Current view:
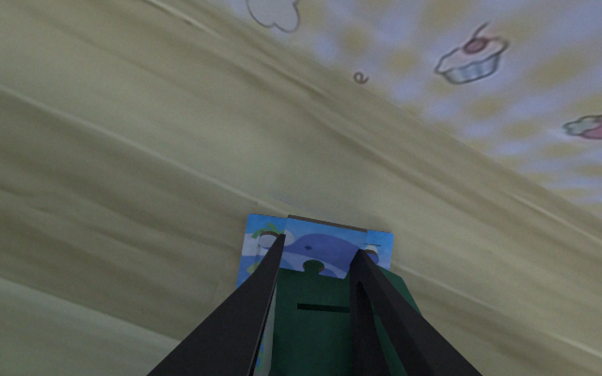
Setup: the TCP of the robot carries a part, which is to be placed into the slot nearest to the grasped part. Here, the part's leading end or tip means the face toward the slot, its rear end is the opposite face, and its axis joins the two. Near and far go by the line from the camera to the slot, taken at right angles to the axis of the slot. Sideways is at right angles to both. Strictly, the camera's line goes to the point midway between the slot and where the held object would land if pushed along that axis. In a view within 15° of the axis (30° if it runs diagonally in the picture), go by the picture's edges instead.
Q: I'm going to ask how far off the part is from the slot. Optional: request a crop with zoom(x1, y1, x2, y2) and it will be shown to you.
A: zoom(210, 86, 500, 376)
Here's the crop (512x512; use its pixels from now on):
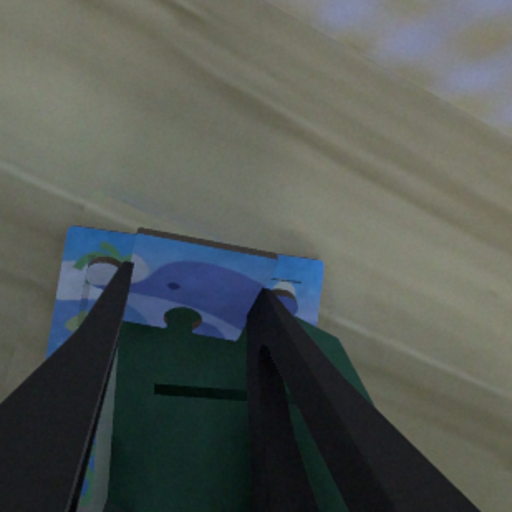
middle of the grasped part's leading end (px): [178, 327]
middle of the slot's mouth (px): [253, 396]
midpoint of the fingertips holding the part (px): [192, 288]
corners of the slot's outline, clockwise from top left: [153, 383], [342, 397], [347, 408], [154, 394]
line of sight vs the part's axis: 35 degrees
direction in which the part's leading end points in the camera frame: [-0.18, 0.81, 0.55]
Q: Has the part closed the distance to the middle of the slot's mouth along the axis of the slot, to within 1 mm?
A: no
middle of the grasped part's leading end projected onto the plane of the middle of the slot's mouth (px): [171, 346]
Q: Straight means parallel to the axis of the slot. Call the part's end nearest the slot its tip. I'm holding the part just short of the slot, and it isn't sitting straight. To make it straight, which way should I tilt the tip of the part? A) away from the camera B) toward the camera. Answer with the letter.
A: B
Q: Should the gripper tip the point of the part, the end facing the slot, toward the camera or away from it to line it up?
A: Toward the camera
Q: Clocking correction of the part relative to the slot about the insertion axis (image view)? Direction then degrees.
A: CCW 6 deg
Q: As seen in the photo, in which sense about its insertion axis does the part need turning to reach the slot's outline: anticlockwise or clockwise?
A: anticlockwise
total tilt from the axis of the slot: 4 degrees
